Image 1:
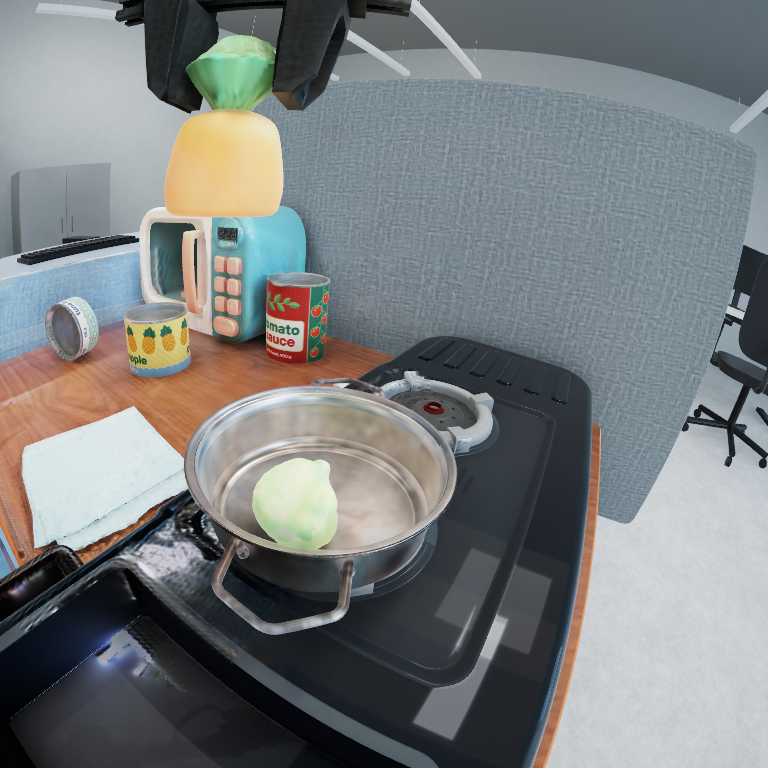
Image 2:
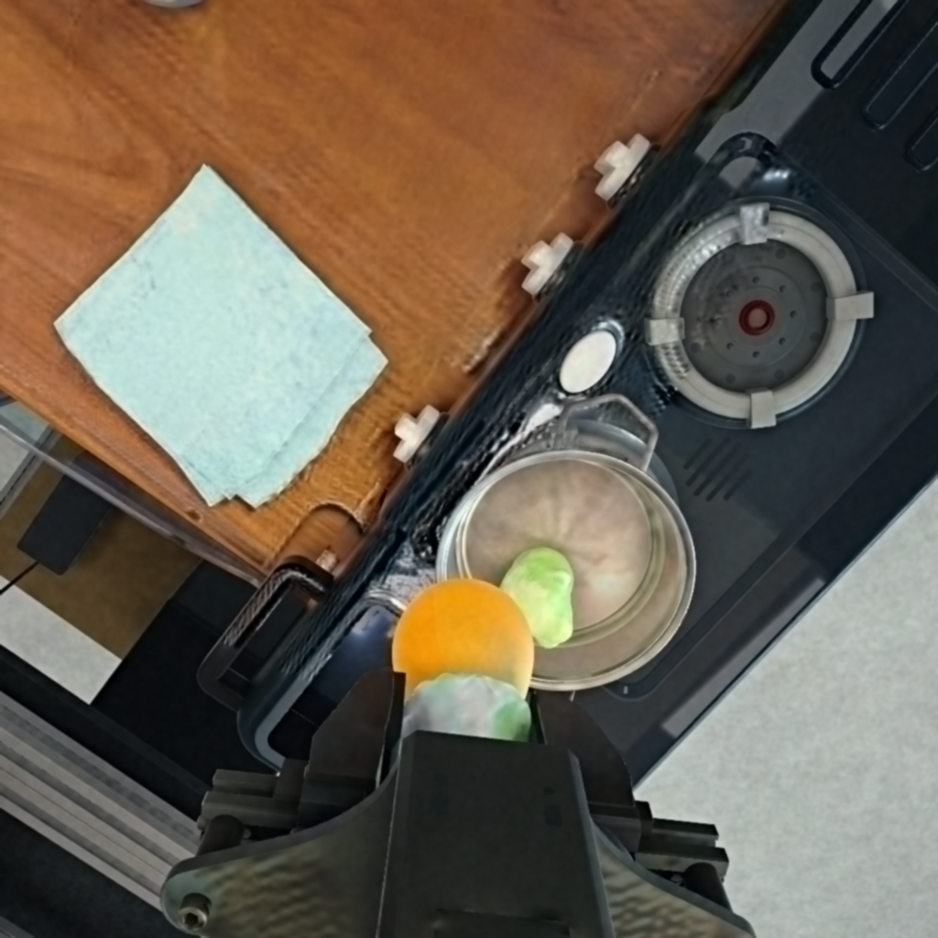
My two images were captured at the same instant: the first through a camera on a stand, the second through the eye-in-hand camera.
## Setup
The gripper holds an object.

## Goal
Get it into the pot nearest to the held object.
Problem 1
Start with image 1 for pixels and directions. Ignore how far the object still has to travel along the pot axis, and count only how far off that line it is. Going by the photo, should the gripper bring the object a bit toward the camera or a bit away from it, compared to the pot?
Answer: A bit toward the camera, 19.0 mm.

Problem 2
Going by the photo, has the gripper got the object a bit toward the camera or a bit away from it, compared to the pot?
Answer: A bit away from the camera, 19.0 mm.

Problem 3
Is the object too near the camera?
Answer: No

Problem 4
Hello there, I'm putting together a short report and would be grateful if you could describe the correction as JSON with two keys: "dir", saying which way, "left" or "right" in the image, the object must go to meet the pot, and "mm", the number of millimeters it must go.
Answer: {"dir": "right", "mm": 36.0}
